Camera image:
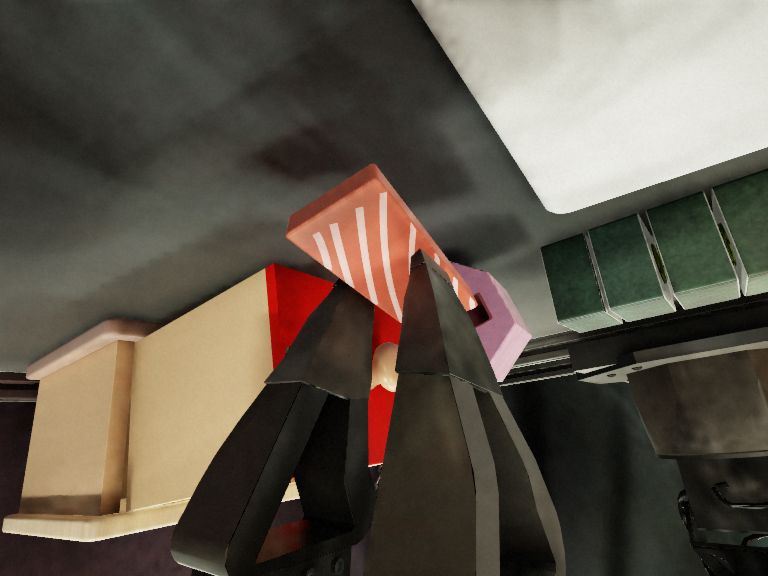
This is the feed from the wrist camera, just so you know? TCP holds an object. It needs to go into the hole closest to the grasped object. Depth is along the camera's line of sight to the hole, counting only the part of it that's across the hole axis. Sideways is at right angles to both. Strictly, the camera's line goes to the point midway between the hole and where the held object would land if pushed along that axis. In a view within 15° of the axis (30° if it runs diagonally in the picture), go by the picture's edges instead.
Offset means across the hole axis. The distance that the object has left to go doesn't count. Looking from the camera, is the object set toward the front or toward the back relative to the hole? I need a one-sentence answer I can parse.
It is set toward the front.
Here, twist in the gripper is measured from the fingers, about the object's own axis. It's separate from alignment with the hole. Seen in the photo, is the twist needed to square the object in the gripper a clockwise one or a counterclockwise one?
It's a clockwise twist.
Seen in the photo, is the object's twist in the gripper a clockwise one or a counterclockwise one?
It's a counterclockwise twist.
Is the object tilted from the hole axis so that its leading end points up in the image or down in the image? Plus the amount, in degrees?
6.9 degrees down
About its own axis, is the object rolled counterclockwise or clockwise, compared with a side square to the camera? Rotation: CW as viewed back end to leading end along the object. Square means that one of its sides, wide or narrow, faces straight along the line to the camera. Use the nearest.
Clockwise
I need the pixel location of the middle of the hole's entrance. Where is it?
[455, 321]
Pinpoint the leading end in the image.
[444, 311]
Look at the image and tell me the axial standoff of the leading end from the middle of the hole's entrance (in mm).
27.6
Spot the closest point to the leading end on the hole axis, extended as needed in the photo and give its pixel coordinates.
[429, 308]
